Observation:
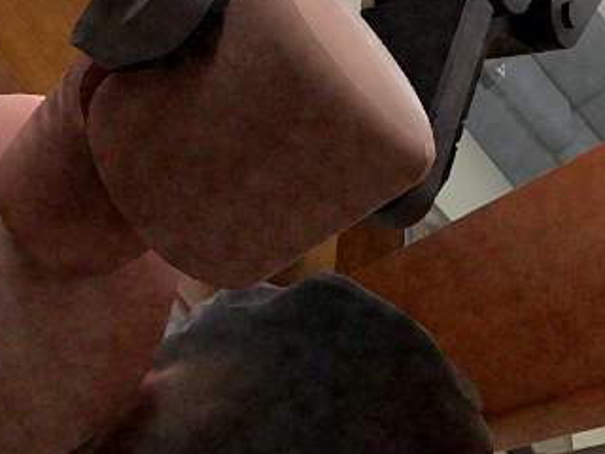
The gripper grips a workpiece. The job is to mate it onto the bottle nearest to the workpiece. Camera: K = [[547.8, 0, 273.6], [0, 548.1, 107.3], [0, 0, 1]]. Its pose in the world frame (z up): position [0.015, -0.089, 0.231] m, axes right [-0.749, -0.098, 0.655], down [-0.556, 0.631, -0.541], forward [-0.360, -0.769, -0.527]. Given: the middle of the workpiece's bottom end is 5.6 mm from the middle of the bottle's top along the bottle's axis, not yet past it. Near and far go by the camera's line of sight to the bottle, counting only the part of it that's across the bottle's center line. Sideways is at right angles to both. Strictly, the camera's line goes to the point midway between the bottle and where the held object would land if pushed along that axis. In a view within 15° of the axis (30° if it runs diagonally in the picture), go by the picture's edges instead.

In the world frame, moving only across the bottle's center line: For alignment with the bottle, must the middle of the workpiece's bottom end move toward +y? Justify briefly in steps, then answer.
Move toward the bottom of the picture ≈ -8.9 mm, along [-0.94, 0.35, 0.00]
Move away from the viewer ≈ 8.1 mm, along [-0.35, -0.94, 0.00]
y: -8.9 × 0.35 + 8.1 × -0.94 = -10.7 mm
So: No
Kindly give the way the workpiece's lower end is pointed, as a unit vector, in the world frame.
[0.09, 0.15, -0.98]
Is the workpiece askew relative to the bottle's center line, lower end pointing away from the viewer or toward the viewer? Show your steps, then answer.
If it were straight, the workpiece would be seen about 48° from end-on
It's seen about 58° from end-on
Its tail end leans 58 - 48 = 10° away from the viewer, so its lower end points toward the viewer
So: Toward
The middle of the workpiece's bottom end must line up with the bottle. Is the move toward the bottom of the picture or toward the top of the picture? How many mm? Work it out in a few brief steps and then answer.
Lower end at (196, 170), bottle at (160, 118)
Gap along the axis ≈ 5.6 mm
Pushed straight on, it lands at (173, 189)
Its miss has a component of 61.1 px toward the bottom of the picture
Scale that way ≈ 6.88 px/mm
Offset = 61.1 / 6.88 = 8.9 mm
So: Up, 8.9 mm
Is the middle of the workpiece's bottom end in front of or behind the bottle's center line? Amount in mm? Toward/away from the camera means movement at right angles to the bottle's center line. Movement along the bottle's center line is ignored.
In front, 8.1 mm
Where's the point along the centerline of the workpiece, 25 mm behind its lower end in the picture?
(339, 57)
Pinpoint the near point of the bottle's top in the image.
(98, 167)
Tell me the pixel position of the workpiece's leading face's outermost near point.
(138, 236)
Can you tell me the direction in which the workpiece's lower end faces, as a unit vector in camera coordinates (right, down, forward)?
[-0.73, 0.57, 0.37]
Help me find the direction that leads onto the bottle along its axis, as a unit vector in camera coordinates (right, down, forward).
[-0.66, 0.54, 0.53]
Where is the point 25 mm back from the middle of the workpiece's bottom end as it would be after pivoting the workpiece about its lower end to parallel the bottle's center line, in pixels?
(327, 61)
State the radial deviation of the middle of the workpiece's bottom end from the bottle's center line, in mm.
12.0 mm
